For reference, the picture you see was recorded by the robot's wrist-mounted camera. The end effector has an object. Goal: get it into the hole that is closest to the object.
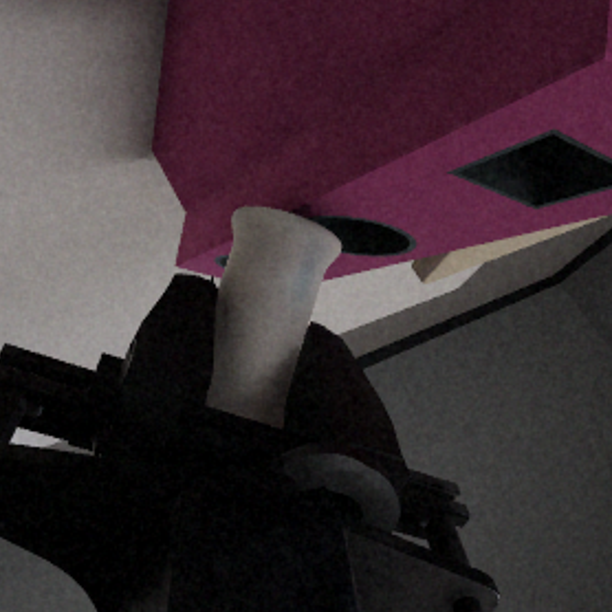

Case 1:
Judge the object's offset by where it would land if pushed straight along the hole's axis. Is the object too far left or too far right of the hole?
left
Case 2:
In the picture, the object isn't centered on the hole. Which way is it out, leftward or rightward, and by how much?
Leftward, 17.7 mm
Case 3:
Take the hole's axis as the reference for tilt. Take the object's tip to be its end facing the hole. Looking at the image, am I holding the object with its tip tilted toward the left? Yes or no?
No
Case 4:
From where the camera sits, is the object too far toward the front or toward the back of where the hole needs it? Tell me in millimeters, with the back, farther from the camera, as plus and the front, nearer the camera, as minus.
-6.9 mm
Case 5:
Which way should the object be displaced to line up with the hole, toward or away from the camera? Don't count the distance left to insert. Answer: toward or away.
away
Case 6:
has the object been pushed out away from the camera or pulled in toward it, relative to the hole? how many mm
pulled in toward the camera, 6.9 mm
